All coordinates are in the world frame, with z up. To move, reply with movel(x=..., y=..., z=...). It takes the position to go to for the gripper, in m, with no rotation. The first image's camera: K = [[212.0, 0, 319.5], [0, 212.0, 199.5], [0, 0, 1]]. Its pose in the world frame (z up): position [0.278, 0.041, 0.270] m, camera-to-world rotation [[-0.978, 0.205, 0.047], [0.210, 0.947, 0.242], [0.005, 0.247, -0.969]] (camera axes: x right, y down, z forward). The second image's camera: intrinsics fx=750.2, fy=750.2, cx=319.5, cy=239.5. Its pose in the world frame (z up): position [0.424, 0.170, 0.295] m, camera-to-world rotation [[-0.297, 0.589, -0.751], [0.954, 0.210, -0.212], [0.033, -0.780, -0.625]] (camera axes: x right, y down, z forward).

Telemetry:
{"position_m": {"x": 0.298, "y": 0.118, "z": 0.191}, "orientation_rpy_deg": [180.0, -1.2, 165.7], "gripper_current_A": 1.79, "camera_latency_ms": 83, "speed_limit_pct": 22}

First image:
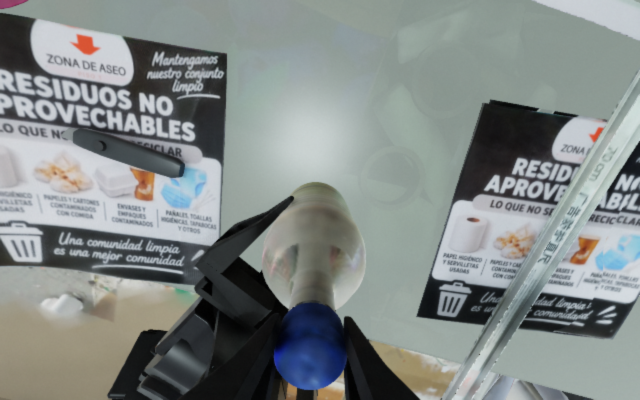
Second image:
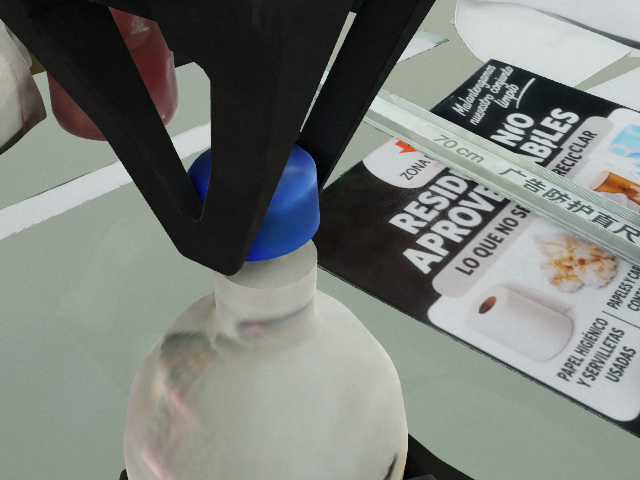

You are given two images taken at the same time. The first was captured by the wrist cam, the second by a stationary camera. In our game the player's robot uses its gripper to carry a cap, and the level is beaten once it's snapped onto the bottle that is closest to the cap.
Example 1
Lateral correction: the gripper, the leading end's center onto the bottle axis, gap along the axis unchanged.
movel(x=0.299, y=0.120, z=0.191)
